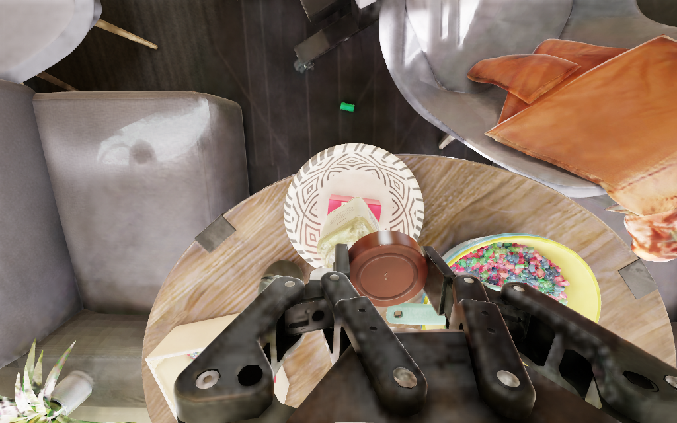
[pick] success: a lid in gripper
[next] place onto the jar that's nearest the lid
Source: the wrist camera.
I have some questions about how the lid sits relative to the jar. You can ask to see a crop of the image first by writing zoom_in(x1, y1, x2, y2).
zoom_in(270, 120, 490, 340)
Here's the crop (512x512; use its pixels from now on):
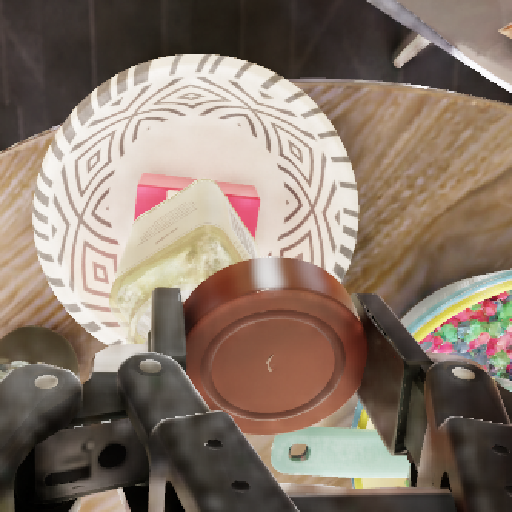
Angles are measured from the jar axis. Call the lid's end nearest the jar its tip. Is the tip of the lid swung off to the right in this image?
No.
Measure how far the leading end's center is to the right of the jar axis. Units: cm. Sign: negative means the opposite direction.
1.87
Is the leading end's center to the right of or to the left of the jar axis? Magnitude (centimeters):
1.87 cm right
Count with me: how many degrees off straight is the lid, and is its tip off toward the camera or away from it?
15 degrees, toward the camera.
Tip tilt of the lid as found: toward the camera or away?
As found, the tip is tilted 15° toward the camera.
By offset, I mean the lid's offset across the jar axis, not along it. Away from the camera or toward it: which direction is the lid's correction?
Away from the camera.
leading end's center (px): [264, 332]
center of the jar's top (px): [194, 347]
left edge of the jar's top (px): [126, 353]
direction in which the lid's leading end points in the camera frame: [-0.01, -0.50, 0.87]
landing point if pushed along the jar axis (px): [257, 301]
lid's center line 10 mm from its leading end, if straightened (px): [268, 351]
